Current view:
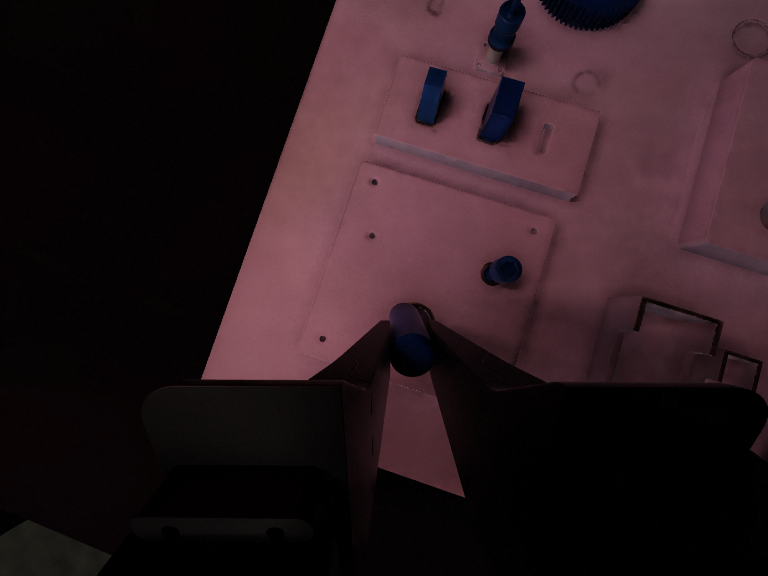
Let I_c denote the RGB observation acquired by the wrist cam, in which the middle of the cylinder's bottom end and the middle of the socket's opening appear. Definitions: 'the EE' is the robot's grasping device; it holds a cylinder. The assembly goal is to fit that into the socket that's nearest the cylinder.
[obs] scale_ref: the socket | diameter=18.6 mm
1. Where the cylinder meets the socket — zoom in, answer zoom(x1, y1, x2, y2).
zoom(350, 260, 450, 360)
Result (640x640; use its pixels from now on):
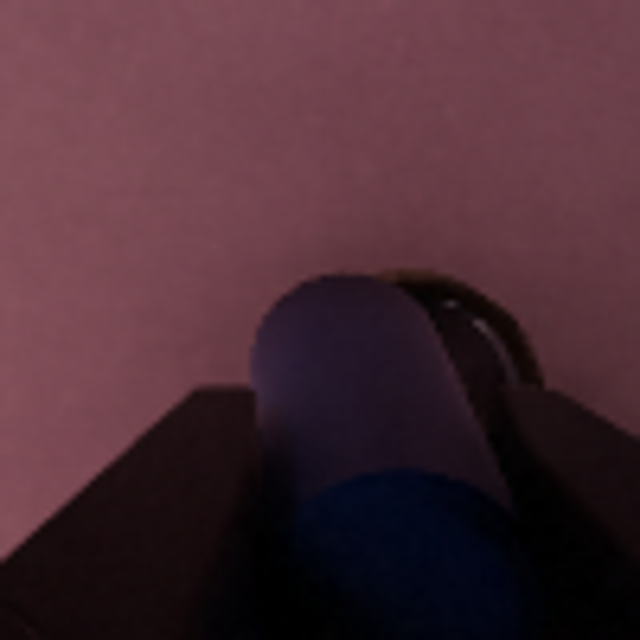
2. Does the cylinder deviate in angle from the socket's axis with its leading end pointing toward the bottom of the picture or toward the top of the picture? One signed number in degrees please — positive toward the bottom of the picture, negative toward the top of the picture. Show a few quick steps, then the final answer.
Leading end at (345, 365)
30 mm back along its center line: (374, 491)
If it were straight, that would be at (372, 385)
The difference has a component of 106.5 px toward the bottom of the picture
At about 15.84 px/mm, that's 106.5 / 15.84 = 6.7 mm
Its back end leans asin(6.7 / 30) = 13° that way, so its leading end points toward the top of the picture
Answer: -13
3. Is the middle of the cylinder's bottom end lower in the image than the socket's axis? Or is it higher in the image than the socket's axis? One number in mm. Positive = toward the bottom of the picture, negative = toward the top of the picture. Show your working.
Leading end at (345, 365), socket at (412, 407)
Gap along the axis ≈ 3.3 mm
Pushed straight in, it lands at (343, 364)
Its miss has a component of 43.5 px toward the top of the picture
Scale that way ≈ 12.12 px/mm
Offset = 43.5 / 12.12 = 3.6 mm
Answer: -3.6
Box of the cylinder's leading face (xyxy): [249, 271, 442, 458]
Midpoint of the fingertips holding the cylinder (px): (352, 465)
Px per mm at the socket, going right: 12.1
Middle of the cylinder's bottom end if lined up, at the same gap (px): (416, 410)
